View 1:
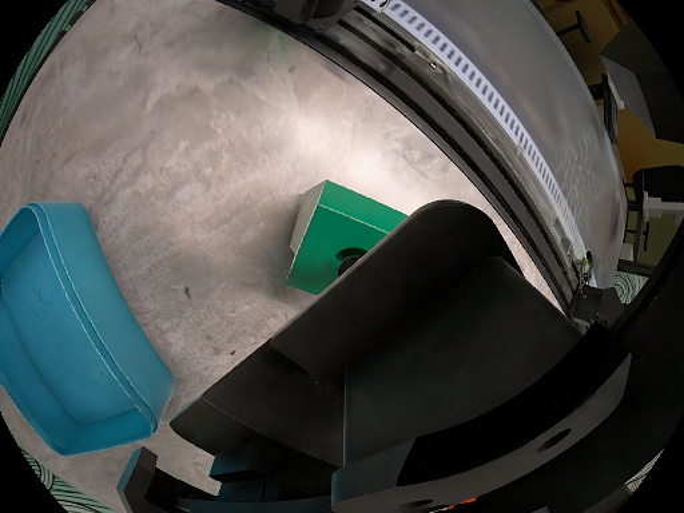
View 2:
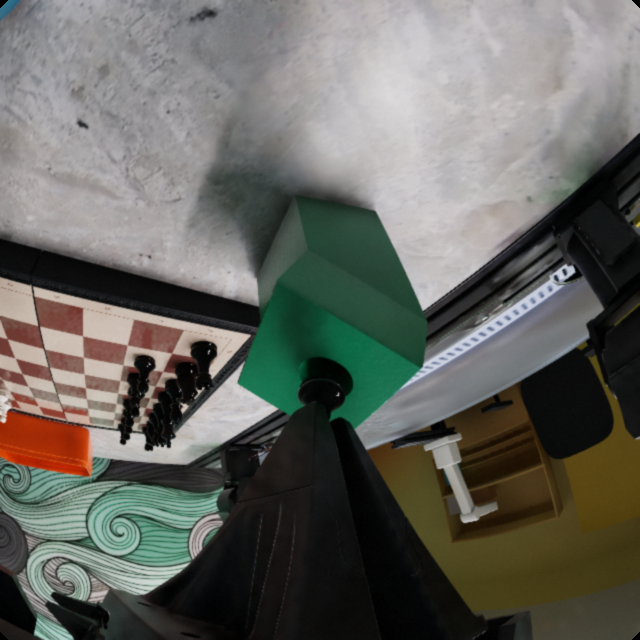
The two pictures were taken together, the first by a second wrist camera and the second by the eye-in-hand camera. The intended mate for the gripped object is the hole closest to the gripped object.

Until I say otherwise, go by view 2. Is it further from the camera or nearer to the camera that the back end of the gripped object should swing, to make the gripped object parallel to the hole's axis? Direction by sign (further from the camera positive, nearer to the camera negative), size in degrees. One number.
-1
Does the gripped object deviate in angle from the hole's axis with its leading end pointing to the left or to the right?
Left
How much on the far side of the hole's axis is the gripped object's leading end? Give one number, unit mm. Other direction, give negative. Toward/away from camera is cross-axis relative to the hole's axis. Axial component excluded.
0
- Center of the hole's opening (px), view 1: [354, 264]
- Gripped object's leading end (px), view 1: [354, 269]
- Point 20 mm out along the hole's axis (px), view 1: [352, 297]
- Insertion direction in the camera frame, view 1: [0.08, -0.63, 0.77]
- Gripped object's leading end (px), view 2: [322, 386]
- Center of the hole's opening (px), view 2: [325, 379]
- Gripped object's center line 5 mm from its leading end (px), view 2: [321, 398]
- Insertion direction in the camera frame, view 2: [0.33, -0.54, 0.77]
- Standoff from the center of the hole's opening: 3 mm
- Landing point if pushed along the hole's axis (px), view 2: [325, 379]
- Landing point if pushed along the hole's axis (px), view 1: [355, 264]
